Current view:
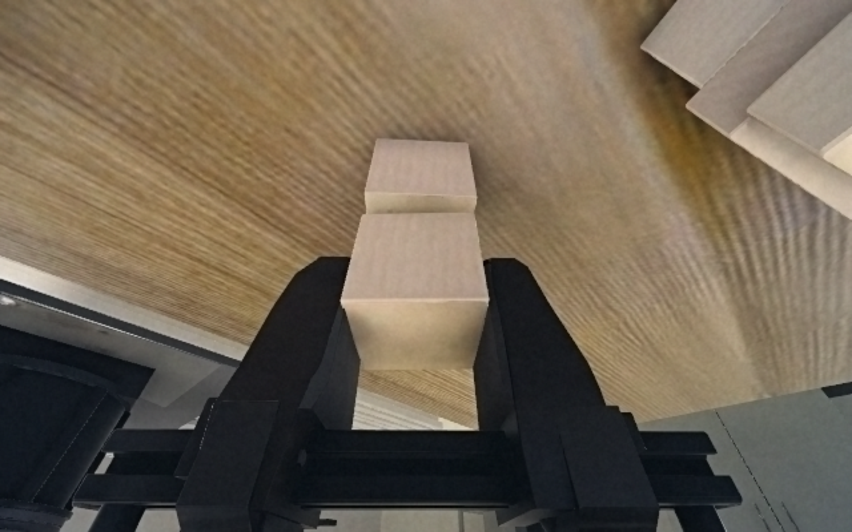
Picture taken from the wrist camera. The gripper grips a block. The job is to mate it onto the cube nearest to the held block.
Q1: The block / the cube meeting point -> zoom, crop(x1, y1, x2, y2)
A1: crop(270, 130, 510, 370)
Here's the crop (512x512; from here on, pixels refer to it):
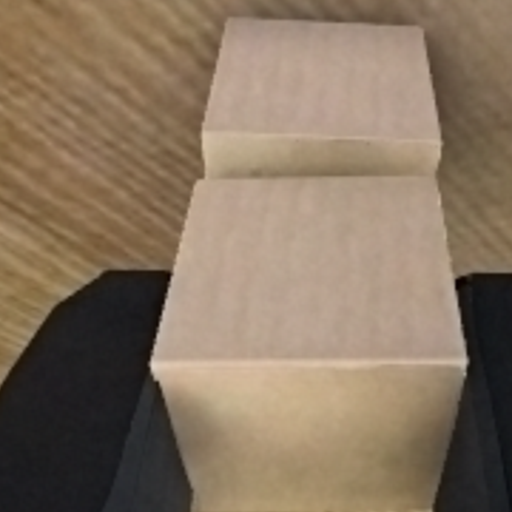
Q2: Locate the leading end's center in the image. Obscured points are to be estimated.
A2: (319, 259)
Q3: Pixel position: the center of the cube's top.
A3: (319, 228)
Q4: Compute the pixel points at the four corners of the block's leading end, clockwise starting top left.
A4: (194, 174), (436, 171), (419, 328), (226, 330)
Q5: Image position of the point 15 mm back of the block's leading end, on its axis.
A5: (317, 346)
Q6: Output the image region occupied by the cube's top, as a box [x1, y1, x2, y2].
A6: [198, 131, 445, 304]
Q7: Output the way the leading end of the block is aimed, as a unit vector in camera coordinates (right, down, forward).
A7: [0.00, -0.73, 0.69]
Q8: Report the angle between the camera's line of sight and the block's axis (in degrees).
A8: 44
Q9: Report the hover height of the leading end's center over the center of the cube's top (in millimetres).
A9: 4.3
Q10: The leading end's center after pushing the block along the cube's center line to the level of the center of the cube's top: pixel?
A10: (320, 238)
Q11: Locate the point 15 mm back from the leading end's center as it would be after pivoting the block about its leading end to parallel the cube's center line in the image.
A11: (316, 348)
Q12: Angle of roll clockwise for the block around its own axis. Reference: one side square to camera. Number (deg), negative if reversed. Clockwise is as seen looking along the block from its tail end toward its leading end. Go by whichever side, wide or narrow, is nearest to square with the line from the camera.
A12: -3
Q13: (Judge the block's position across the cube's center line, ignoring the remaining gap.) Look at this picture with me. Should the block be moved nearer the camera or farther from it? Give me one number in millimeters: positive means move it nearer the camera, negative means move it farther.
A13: +1.8 mm
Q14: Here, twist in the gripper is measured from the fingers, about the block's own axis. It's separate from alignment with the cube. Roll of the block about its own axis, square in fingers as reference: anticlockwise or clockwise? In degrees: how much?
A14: 2° anticlockwise
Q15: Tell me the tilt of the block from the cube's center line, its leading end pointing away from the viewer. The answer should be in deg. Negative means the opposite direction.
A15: 1
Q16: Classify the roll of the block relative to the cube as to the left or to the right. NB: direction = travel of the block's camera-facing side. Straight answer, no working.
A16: Left
